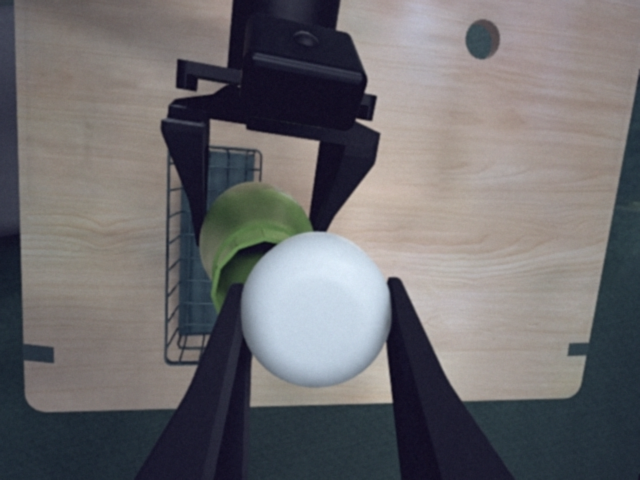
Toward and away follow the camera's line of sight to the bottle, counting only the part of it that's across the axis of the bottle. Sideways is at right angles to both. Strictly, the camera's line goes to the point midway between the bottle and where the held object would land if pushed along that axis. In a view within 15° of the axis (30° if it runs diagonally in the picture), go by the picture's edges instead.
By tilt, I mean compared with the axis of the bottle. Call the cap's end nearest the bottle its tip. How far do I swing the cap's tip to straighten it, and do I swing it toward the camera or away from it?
8°, toward the camera
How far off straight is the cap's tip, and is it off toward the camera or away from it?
8°, away from the camera
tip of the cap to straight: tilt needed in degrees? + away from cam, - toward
-8°
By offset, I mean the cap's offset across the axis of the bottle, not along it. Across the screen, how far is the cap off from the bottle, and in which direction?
14.7 mm to the right
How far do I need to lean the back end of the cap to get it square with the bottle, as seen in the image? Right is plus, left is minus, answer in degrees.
8°
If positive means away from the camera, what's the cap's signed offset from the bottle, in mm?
+5.8 mm
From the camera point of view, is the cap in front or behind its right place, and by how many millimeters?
Behind, 5.8 mm
